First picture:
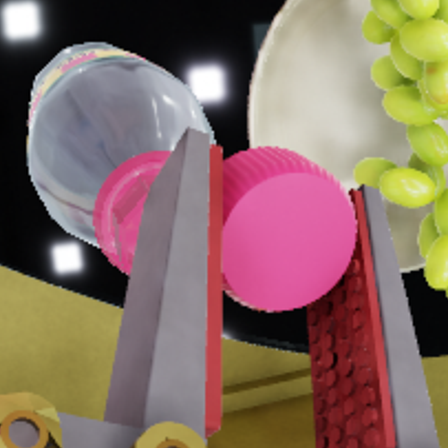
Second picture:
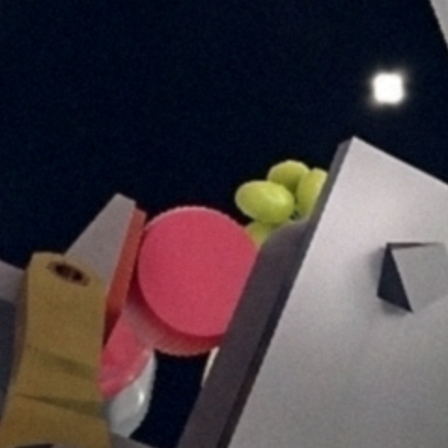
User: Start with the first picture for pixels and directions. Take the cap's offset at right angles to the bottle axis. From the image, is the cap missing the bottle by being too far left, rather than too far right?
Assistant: No
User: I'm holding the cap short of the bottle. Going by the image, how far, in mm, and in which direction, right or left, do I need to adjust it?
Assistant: 16.8 mm, left
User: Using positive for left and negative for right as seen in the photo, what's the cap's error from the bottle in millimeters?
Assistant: -16.8 mm
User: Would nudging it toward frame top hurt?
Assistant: Yes
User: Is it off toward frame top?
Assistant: Yes
